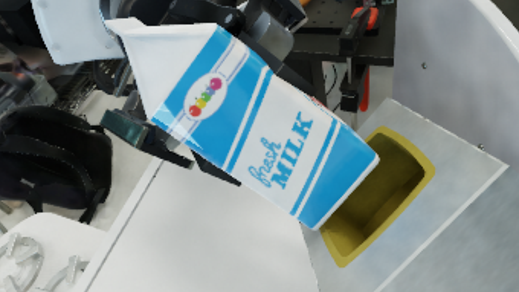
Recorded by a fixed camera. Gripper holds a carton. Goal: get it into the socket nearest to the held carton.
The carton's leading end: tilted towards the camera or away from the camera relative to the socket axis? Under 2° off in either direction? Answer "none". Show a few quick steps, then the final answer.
If it were straight, the carton would be seen about 63° from end-on
It's seen about 60° from end-on
Its rear end leans 63 - 60 = 3° towards the camera, so its leading end points away from the camera
Answer: away
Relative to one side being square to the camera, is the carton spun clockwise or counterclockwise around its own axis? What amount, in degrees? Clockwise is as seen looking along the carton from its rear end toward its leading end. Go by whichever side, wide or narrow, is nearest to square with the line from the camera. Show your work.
Across its leading end, its midline runs from (304, 207) to (363, 140)
Square to the camera, that would run from (306, 211) to (359, 138)
So it's rolled about 10° clockwise
Answer: clockwise, 10°
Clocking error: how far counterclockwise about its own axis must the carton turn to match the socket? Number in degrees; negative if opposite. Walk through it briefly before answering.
Across its leading end, its midline runs from (304, 207) to (363, 140)
Matched to the socket, that would run from (304, 206) to (363, 141)
So it's rolled about 2° counterclockwise
Answer: -2
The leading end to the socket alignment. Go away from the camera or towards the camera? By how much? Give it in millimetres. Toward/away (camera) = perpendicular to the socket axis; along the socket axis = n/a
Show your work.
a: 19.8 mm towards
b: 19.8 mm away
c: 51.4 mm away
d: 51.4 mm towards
Leading end at (333, 174), socket at (362, 188)
Gap along the axis ≈ 2.4 mm
Pushed straight in, it lands at (337, 178)
Its miss has a component of 26.2 px away from the camera
Scale that way ≈ 1.32 px/mm
Offset = 26.2 / 1.32 = 19.8 mm
Answer: a
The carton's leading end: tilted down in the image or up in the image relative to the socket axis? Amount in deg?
0°
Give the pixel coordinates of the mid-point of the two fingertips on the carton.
(263, 131)
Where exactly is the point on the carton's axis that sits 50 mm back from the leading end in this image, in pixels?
(240, 107)
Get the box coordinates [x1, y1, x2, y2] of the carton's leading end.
[294, 126, 384, 234]
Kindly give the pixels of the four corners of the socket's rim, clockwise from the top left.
(379, 127), (433, 171), (341, 266), (314, 199)
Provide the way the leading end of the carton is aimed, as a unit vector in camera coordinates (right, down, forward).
[0.79, 0.58, 0.19]
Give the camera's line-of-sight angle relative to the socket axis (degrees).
59°
